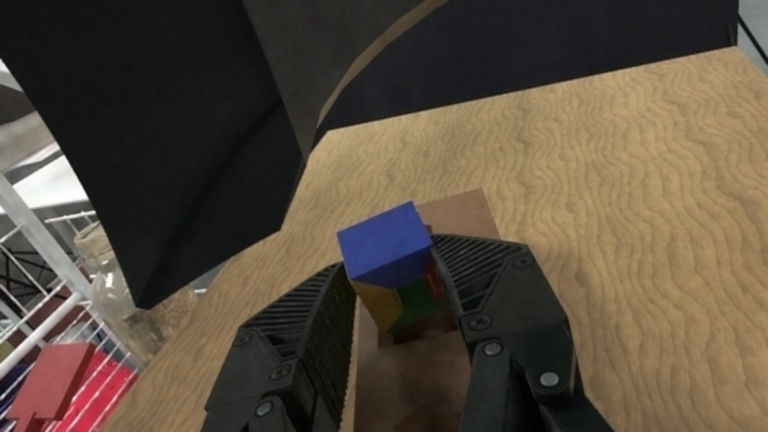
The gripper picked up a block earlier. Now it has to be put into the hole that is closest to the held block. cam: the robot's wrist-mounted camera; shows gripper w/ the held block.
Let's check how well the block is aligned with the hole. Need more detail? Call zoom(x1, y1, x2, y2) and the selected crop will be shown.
zoom(300, 192, 540, 432)
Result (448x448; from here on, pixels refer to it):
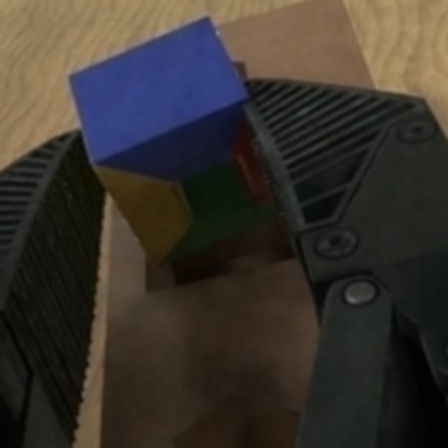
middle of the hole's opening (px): (218, 229)
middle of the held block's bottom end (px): (205, 196)
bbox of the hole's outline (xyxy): [145, 171, 302, 293]
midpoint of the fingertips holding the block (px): (170, 117)
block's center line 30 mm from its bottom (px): (162, 105)
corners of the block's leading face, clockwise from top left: (127, 182), (252, 128), (292, 211), (154, 270)
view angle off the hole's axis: 48.5°
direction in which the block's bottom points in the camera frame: [0.31, 0.68, 0.67]
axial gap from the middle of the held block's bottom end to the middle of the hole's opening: 6 mm
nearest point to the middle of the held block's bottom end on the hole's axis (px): (210, 209)
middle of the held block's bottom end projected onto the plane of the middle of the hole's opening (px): (213, 216)

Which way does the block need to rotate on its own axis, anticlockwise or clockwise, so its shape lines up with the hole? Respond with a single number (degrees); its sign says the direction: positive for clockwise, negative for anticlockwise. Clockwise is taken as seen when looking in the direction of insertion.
10.8

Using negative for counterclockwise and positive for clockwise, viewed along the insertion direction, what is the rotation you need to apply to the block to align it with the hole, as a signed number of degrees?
+10.8°

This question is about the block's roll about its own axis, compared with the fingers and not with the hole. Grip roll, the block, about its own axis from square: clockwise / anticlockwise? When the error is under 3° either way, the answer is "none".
anticlockwise

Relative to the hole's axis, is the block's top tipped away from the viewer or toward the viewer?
toward

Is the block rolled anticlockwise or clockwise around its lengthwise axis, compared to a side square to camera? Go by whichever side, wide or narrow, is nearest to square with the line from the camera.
clockwise

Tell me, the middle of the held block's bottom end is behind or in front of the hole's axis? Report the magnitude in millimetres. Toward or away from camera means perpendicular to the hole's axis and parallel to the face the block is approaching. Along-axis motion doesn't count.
behind, 5 mm

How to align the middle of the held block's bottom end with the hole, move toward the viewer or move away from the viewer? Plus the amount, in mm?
toward, 5 mm
